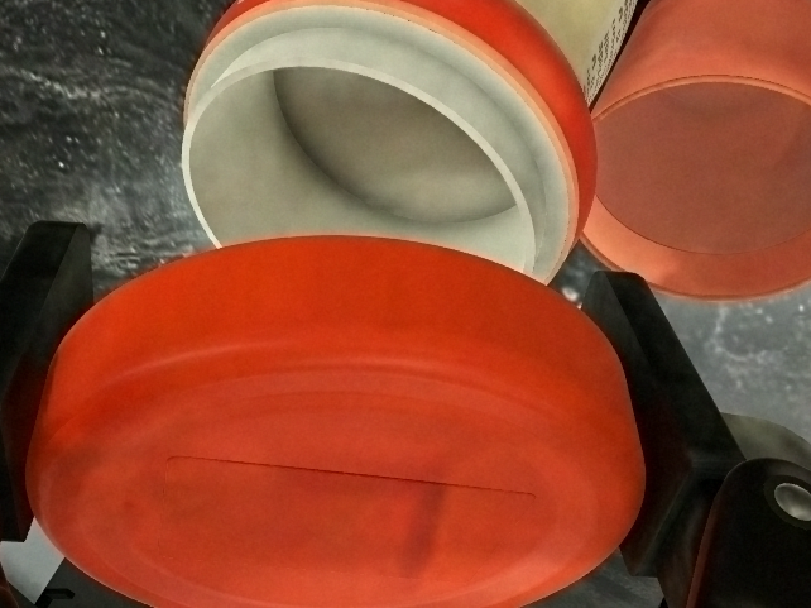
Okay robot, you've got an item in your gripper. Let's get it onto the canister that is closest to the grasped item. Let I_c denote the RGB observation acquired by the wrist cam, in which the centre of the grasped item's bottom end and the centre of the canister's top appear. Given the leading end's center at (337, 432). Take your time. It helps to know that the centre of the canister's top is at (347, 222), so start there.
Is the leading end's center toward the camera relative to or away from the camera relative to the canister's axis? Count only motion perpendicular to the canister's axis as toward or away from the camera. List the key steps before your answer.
Leading end at (337, 432), canister at (347, 222)
Gap along the axis ≈ 40.4 mm
Pushed straight on, it lands at (427, 231)
Its miss has a component of 28.3 px toward the camera
Scale that way ≈ 4.07 px/mm
Offset = 28.3 / 4.07 = 7.0 mm
=> Toward
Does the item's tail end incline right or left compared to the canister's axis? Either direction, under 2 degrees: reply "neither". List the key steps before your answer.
Leading end at (337, 432)
10 mm back along its center line: (336, 503)
If it were straight, that would be at (307, 498)
The difference has a component of 28.1 px right
At about 8.14 px/mm, that's 28.1 / 8.14 = 3.5 mm
Its tail end leans asin(3.5 / 10) = 20° that way, so its leading end points left
=> Right
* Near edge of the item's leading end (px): (435, 240)
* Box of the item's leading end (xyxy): [48, 232, 624, 552]
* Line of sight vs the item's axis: 59 degrees
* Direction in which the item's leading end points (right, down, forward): [-0.01, -0.71, 0.70]
